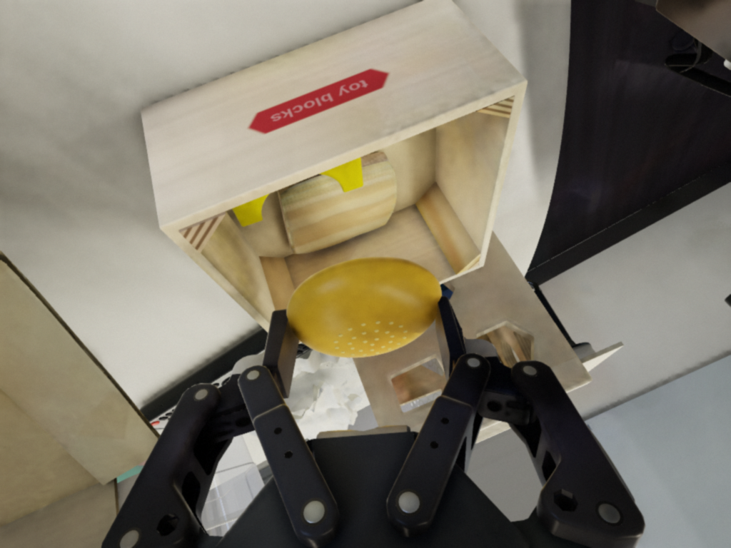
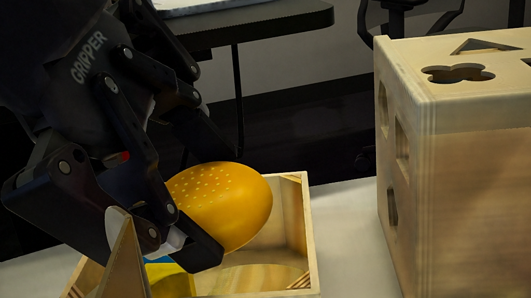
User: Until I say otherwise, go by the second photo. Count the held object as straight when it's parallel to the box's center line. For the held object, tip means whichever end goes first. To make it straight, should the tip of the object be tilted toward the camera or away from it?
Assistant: The tip should be tilted 9.9° toward the camera.
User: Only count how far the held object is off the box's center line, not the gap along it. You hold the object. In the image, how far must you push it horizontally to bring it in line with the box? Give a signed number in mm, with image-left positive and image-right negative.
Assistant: +7 mm
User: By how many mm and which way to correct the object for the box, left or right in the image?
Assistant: 7 mm left
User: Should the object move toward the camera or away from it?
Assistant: away
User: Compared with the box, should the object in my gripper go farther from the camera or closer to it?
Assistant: It should go farther from the camera.
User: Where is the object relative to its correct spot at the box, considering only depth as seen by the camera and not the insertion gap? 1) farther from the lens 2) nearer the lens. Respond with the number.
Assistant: 2
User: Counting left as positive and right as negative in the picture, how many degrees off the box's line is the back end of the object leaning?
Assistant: 7.9°
